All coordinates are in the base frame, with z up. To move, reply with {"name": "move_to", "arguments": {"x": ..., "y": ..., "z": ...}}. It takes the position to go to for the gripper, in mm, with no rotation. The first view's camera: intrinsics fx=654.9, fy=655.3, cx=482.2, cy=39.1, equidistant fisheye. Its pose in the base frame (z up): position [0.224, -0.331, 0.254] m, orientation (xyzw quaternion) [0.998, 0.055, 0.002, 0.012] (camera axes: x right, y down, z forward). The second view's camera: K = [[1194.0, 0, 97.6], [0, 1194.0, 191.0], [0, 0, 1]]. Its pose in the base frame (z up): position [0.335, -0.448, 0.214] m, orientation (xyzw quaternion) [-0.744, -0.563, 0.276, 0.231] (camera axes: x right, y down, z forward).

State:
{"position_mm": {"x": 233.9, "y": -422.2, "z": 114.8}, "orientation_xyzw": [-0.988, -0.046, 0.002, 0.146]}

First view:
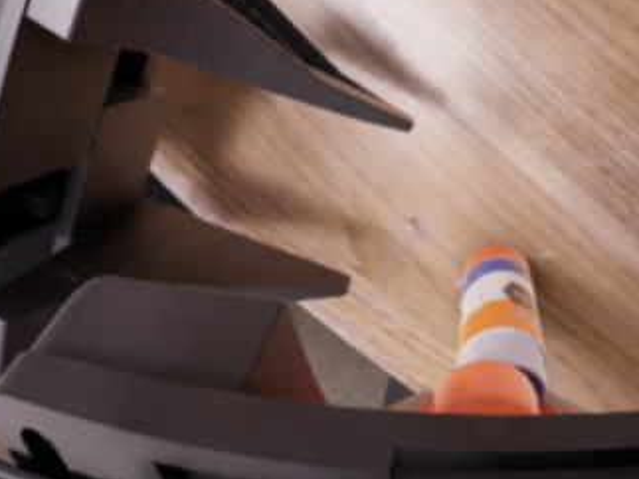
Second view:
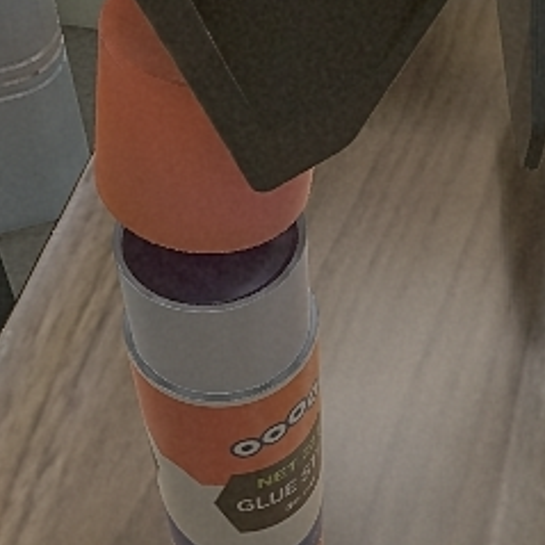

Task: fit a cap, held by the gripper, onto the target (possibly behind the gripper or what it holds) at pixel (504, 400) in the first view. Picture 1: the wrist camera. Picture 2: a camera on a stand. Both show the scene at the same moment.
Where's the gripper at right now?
{"x": 233.9, "y": -422.2, "z": 114.8}

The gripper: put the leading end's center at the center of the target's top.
{"name": "move_to", "arguments": {"x": 239.1, "y": -423.2, "z": 109.8}}

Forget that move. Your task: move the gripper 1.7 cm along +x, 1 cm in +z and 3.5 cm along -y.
{"name": "move_to", "arguments": {"x": 250.9, "y": -457.2, "z": 124.8}}
